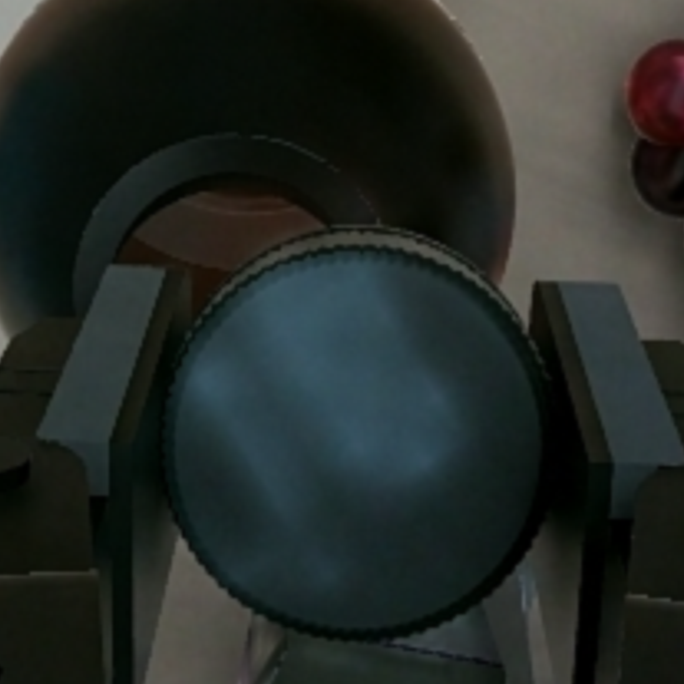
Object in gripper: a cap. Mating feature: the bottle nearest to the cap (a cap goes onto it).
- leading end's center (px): [357, 409]
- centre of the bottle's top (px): [234, 293]
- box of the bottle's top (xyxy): [73, 136, 394, 442]
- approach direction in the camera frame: [0.01, -0.25, 0.97]
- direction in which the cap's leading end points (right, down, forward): [0.06, -0.04, 1.00]
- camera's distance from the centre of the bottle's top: 18.3 cm
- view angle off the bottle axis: 18°
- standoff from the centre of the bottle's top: 30.9 mm
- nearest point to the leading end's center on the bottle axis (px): [227, 406]
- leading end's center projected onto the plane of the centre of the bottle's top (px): [342, 295]
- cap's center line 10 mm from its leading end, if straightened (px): [363, 456]
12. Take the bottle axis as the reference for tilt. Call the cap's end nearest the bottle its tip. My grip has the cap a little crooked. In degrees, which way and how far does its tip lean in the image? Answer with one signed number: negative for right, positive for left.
-2°
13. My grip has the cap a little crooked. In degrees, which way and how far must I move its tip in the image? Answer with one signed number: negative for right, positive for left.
2°
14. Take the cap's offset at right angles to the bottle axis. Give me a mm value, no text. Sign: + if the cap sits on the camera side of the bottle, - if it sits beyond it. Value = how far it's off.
-0.7
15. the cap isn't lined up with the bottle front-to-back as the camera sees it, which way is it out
back, away from the camera
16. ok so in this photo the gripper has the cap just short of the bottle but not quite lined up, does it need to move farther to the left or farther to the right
farther to the left
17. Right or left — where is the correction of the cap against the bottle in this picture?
Left
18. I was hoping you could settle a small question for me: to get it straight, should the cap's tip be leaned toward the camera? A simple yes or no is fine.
Yes
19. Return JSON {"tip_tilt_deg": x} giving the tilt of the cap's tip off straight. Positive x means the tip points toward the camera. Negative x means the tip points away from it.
{"tip_tilt_deg": -12}
